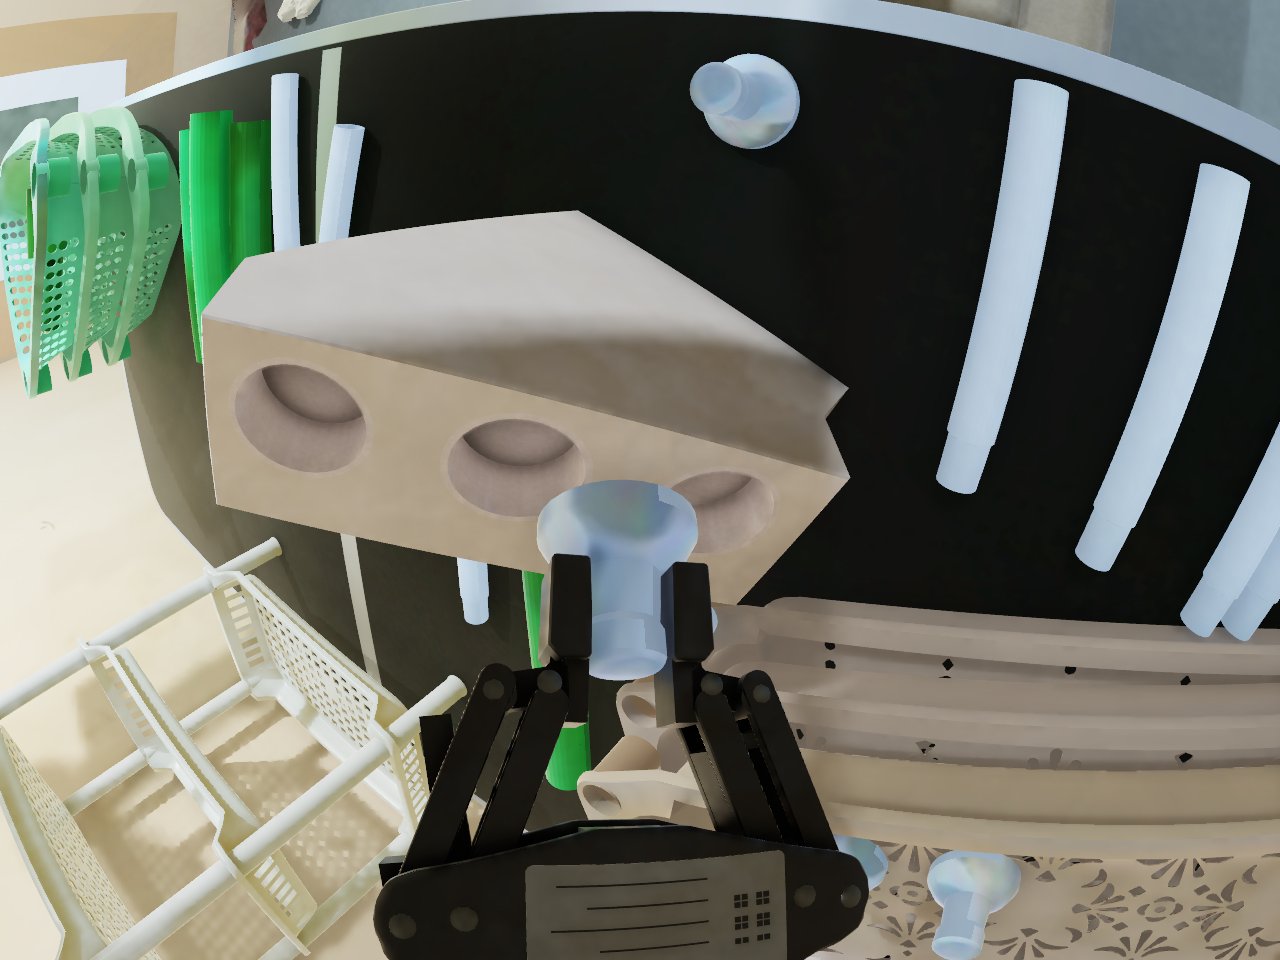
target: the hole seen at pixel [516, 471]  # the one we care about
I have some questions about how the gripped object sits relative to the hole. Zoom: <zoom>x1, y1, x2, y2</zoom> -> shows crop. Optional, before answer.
<zoom>300, 80, 910, 690</zoom>
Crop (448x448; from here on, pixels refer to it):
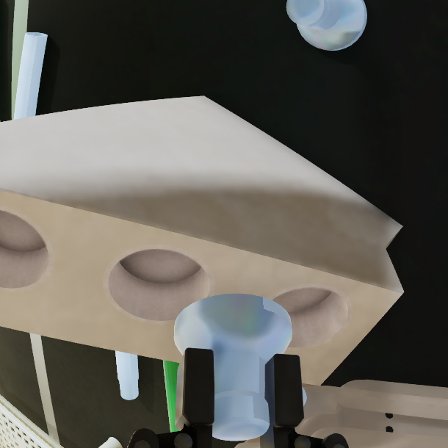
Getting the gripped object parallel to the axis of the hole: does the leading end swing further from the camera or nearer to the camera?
further
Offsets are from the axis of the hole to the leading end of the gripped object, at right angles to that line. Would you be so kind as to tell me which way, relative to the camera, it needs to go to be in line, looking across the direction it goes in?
Away from the camera
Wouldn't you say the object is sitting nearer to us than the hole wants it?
Yes
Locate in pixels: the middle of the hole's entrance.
(158, 287)
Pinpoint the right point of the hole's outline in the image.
(209, 287)
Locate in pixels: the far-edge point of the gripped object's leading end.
(229, 355)
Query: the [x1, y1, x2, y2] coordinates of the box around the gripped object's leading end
[174, 293, 290, 355]
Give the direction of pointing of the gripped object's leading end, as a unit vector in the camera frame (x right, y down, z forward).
[-0.06, -0.81, 0.59]
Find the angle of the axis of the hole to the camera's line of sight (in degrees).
45.7 degrees
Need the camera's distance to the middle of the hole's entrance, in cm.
16.6 cm
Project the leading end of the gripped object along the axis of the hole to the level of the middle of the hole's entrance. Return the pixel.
(228, 268)
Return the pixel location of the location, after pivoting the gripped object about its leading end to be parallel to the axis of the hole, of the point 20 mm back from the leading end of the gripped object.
(237, 383)
